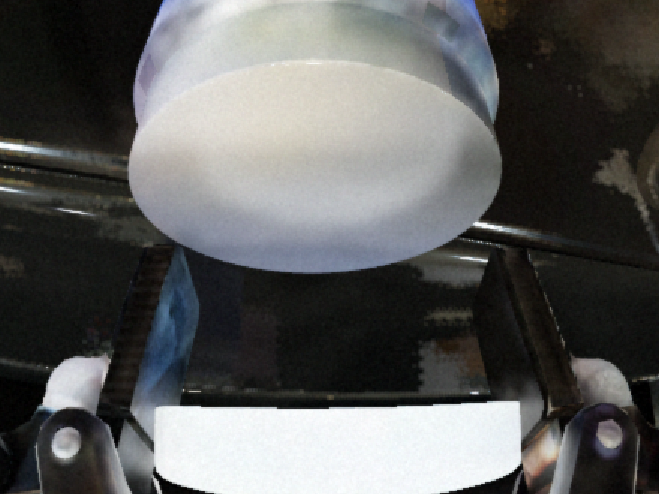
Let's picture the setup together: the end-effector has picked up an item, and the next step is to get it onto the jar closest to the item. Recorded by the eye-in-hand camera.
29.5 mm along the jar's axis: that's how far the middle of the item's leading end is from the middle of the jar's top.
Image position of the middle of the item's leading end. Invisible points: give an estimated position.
[337, 414]
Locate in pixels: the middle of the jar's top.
[315, 205]
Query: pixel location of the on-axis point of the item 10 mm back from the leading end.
[338, 466]
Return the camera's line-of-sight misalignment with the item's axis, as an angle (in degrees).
88°
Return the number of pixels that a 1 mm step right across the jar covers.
6.4
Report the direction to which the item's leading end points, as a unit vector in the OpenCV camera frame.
[-0.02, -0.91, 0.42]
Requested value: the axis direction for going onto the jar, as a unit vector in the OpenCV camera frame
[-0.04, -0.89, 0.46]
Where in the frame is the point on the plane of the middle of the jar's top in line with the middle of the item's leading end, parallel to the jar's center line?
[332, 268]
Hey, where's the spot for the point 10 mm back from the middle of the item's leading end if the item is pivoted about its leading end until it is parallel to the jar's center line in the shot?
[339, 466]
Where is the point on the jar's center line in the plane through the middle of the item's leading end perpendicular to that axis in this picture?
[317, 400]
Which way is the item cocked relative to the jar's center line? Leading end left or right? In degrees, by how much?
right, 1°
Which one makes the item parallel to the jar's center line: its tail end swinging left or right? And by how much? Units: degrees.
right, 1°
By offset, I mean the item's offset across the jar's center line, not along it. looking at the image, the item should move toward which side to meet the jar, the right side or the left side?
the left side
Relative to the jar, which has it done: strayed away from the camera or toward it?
away
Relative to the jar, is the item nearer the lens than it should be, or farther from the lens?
Farther
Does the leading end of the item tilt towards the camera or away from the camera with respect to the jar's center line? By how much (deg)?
towards, 3°
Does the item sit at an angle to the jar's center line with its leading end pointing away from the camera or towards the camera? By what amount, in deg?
towards, 3°
